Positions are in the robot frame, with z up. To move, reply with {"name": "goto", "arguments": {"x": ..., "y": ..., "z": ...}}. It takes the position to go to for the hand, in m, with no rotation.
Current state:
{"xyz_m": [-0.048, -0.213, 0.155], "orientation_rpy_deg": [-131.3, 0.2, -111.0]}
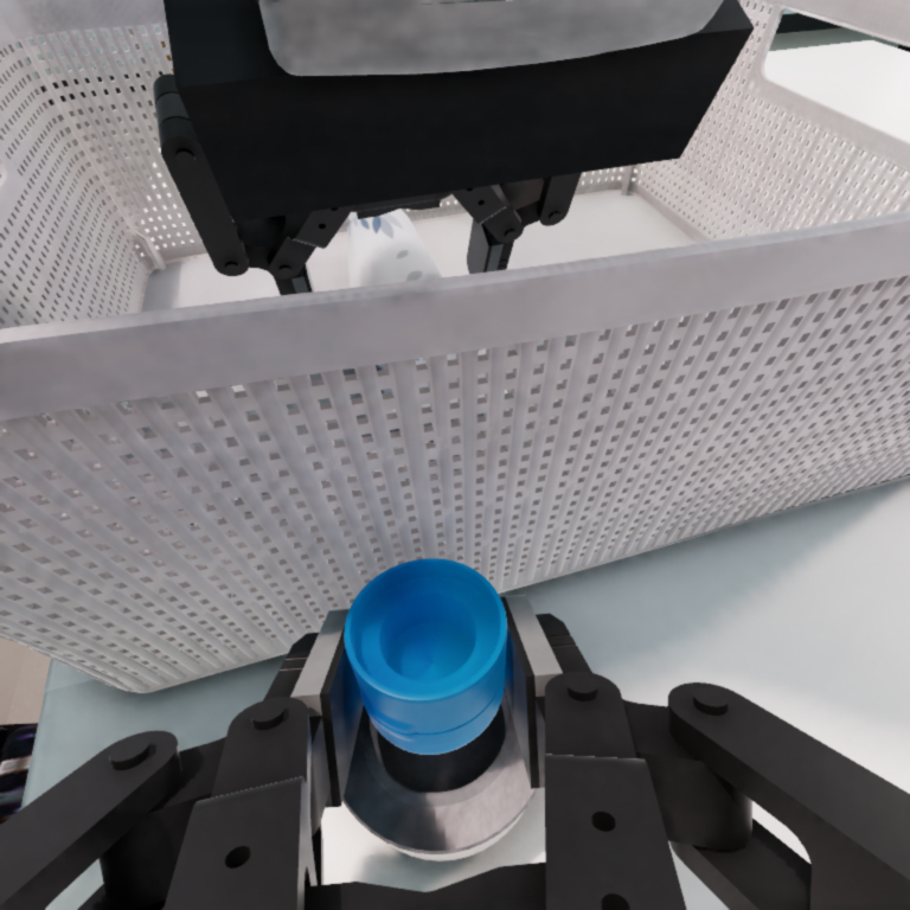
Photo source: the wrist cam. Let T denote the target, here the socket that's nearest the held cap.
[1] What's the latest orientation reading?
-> [-131.3, 0.2, -111.0]
